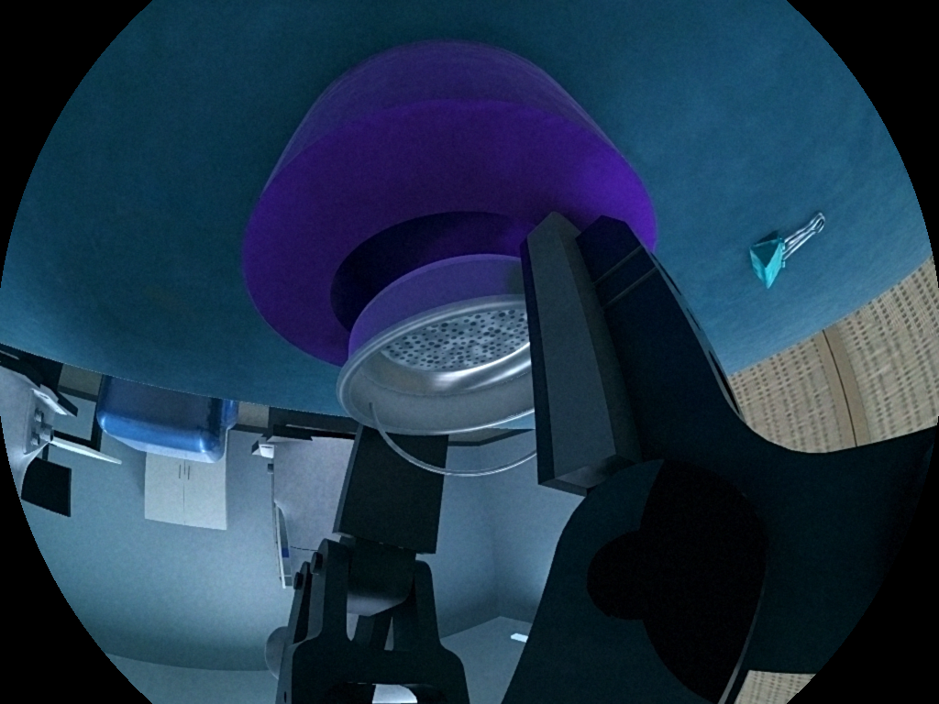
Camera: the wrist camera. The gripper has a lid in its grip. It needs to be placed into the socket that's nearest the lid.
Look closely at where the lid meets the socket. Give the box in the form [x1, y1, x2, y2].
[170, 50, 650, 530]
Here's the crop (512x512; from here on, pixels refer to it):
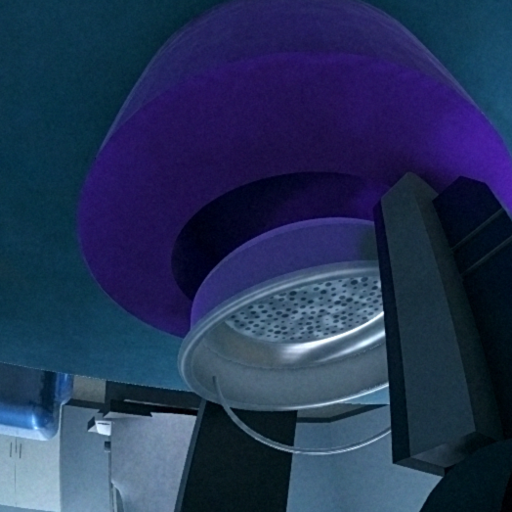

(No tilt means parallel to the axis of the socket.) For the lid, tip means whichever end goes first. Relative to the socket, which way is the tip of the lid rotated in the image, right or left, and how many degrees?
Left, 5 degrees

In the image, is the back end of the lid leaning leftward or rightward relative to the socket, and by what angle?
Rightward, 5°

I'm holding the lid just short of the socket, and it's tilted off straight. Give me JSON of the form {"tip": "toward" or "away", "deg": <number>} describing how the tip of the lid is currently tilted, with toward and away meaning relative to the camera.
{"tip": "away", "deg": 5}

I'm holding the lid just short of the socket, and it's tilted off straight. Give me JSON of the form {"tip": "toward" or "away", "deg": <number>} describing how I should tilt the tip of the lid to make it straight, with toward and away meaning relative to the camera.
{"tip": "toward", "deg": 5}

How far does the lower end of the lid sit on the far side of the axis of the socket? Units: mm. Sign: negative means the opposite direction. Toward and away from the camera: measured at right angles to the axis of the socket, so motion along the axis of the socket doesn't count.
-0.3
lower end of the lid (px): (313, 293)
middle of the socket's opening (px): (304, 272)
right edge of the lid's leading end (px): (414, 275)
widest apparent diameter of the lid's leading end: 215 px
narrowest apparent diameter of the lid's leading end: 128 px
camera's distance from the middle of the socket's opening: 7.1 cm
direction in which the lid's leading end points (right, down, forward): [-0.19, -0.85, 0.50]
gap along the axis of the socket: 5.3 mm
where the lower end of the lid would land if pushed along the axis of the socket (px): (310, 271)
